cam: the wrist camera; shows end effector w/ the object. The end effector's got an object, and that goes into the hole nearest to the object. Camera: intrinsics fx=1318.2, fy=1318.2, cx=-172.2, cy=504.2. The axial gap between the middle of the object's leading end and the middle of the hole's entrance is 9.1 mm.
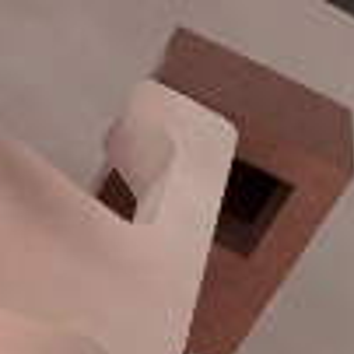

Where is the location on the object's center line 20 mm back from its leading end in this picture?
x=141, y=226
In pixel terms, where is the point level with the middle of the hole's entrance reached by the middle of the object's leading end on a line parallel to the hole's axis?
x=178, y=105
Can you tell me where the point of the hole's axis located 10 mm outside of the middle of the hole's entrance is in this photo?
x=211, y=224
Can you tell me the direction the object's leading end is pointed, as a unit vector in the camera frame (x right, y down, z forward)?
[0.33, -0.71, 0.62]
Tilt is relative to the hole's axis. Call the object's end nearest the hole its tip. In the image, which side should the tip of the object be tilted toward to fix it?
Left
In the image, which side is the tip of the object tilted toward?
Right
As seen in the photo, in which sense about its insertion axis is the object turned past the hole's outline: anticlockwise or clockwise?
clockwise
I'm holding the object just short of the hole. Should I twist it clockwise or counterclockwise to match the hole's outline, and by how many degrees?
Counterclockwise, 3 degrees.
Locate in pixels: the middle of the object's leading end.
x=172, y=127
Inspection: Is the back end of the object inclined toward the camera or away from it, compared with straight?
The back end is inclined 15° away from the camera.
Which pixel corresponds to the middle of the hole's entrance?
x=216, y=196
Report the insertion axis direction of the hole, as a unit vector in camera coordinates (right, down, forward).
[0.29, -0.53, 0.80]
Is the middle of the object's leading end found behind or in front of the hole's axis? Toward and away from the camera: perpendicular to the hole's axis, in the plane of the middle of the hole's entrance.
In front
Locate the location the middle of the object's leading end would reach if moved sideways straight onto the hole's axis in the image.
x=212, y=222
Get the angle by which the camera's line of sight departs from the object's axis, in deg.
32°
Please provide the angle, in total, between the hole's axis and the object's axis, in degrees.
15°
